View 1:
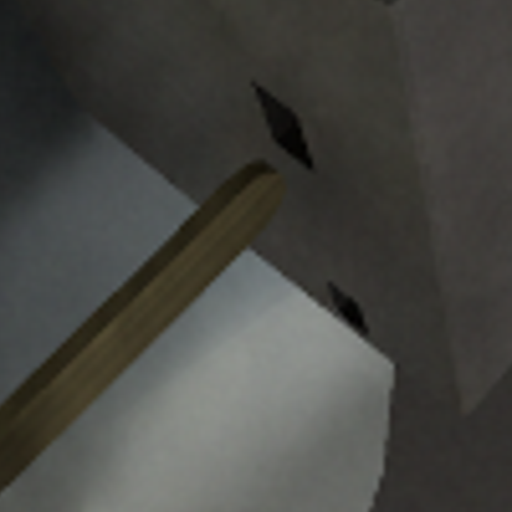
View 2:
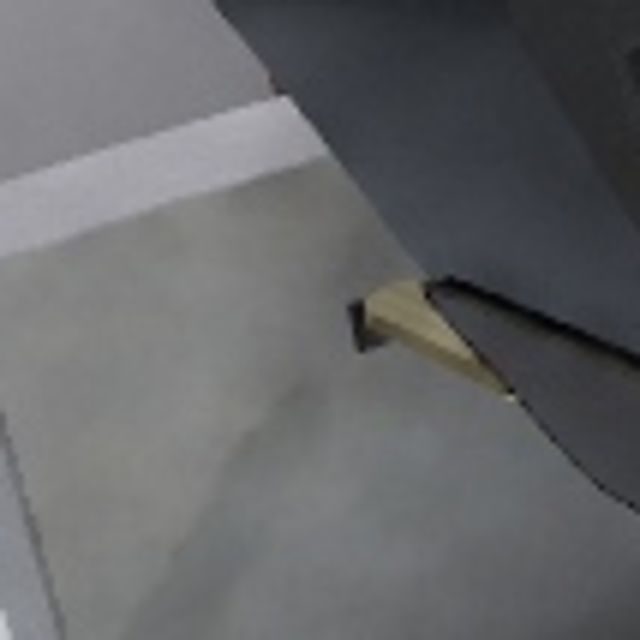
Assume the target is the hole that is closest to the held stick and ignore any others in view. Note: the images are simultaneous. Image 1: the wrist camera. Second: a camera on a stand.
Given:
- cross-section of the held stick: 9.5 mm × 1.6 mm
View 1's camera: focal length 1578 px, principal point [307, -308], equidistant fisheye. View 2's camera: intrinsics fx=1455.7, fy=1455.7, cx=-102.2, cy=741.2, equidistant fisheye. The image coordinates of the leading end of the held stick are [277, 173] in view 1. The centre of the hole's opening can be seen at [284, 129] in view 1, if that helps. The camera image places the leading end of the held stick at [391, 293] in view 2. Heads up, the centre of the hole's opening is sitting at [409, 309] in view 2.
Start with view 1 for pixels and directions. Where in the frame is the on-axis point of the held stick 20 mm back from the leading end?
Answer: [108, 344]
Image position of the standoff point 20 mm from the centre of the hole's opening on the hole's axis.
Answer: [125, 293]
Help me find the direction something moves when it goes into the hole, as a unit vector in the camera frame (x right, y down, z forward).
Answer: [0.66, -0.62, 0.42]
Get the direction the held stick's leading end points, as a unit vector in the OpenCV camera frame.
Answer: [0.67, -0.62, 0.41]
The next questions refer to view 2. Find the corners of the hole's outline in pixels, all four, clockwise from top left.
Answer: [347, 304], [461, 266], [468, 315], [356, 354]
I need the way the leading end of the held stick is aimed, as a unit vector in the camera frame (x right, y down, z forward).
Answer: [-0.24, -0.48, 0.84]
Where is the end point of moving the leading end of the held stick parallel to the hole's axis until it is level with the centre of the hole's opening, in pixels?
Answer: [366, 283]
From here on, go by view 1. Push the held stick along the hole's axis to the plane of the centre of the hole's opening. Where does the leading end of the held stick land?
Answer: [312, 135]
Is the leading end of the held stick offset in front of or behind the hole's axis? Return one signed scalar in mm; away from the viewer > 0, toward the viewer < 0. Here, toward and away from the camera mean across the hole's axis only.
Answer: -5
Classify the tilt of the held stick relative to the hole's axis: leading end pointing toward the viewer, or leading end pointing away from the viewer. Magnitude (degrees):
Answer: 0 degrees
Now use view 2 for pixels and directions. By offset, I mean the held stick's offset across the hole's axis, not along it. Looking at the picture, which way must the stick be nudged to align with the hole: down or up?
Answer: Down
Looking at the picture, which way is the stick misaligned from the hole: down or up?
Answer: Up
